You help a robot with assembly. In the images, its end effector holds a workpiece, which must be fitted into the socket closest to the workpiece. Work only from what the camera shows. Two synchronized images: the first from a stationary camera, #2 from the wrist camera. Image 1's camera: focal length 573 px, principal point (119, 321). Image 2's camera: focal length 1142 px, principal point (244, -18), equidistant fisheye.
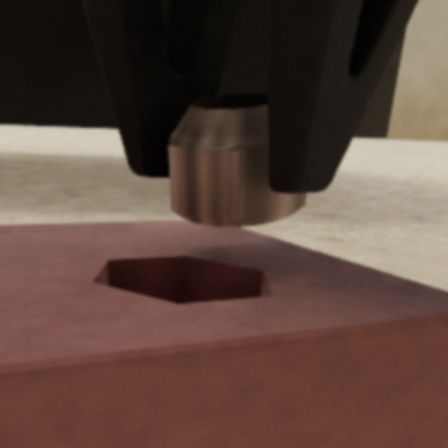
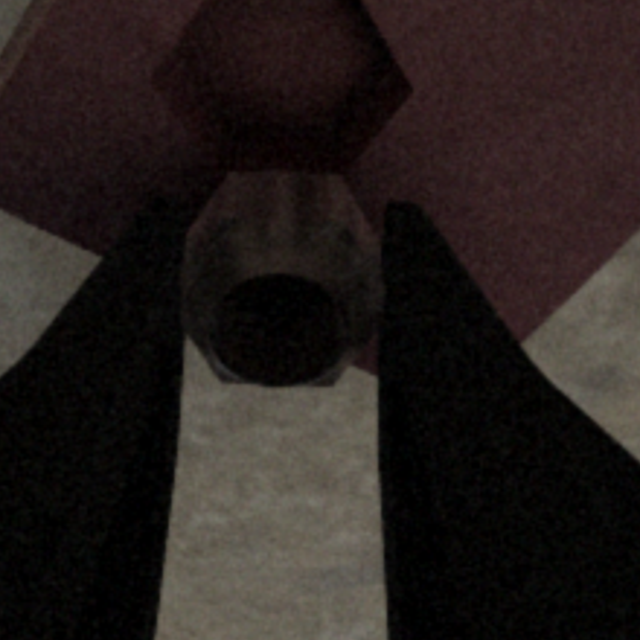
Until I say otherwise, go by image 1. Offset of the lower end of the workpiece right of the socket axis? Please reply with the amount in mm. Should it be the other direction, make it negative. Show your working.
Leading end at (236, 206), socket at (182, 276)
Gap along the axis ≈ 8.4 mm
Pushed straight in, it lands at (230, 259)
Its miss has a component of 46.0 px right
Scale that way ≈ 6.73 px/mm
Offset = 46.0 / 6.73 = 6.8 mm
Final answer: 6.8
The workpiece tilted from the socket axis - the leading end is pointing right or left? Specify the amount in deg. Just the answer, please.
5° right
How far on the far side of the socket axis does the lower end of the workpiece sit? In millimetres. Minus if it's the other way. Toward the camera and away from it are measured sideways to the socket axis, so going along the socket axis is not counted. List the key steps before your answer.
Image 1: leading end at (236, 206), socket at (182, 276)
Image 2: leading end at (281, 248), socket at (282, 85)
Let g be the gap along the axis, d the offset away from image 1's camera, and s the offset to the right in image 1
s ≈ 6.8 mm
In image 1 it looks 11.3 mm out along the axis: 0.97 g + 0.24 d - 0.01 s = 11.3
In image 2 it looks 17.1 mm out along the axis: 0.57 g + 0.73 d + 0.39 s = 17.1
Solving: g = 8.5 mm, d = 13.2 mm
Final answer: 13.2
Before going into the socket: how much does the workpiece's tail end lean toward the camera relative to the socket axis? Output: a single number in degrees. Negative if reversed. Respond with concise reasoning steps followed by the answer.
If it were straight, the workpiece would be seen about 83° from end-on
It's seen about 72° from end-on
Its tail end leans 83 - 72 = 11° toward the camera, so its leading end points away from the camera
Final answer: 11
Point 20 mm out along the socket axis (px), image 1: (193, 125)
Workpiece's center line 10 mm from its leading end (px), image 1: (236, 140)
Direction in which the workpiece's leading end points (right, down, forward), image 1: [0.09, 0.87, 0.48]
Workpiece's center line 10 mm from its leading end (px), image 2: (280, 300)
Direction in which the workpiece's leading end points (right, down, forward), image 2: [0.04, -0.29, 0.96]
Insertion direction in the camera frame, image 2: [0.03, -0.49, 0.87]
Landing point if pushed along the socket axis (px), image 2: (282, 197)
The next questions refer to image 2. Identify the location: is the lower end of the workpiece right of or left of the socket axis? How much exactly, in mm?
0.1 mm right
